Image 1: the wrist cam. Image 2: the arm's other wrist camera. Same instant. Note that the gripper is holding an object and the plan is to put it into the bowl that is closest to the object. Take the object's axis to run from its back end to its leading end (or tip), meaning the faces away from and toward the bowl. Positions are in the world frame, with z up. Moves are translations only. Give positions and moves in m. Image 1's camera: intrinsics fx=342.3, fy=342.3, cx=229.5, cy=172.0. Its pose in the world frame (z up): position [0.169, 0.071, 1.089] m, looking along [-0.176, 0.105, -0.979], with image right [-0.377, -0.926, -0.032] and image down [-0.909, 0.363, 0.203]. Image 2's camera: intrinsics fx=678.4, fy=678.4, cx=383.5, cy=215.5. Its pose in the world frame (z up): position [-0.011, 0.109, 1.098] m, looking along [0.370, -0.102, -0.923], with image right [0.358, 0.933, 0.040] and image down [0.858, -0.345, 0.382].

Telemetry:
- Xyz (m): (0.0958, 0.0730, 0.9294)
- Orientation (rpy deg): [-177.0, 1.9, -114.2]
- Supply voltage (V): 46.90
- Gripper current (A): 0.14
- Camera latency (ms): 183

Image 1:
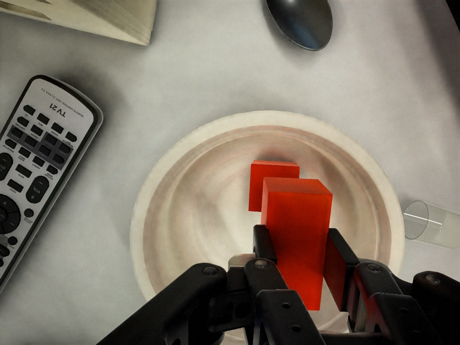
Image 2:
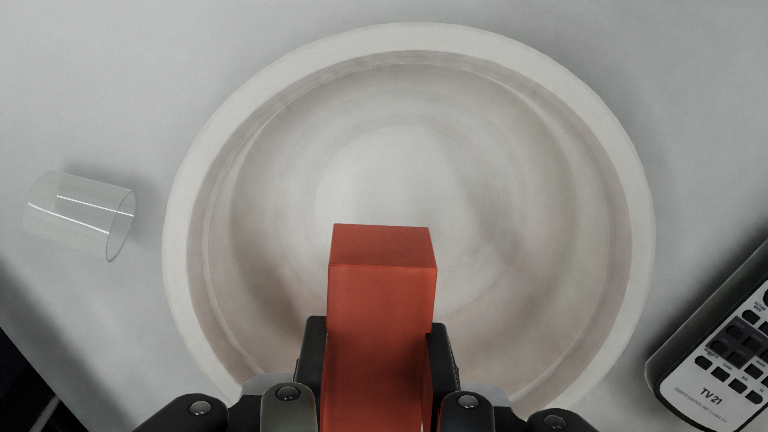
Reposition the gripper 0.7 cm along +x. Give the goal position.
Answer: (0.1028, 0.0730, 0.9294)
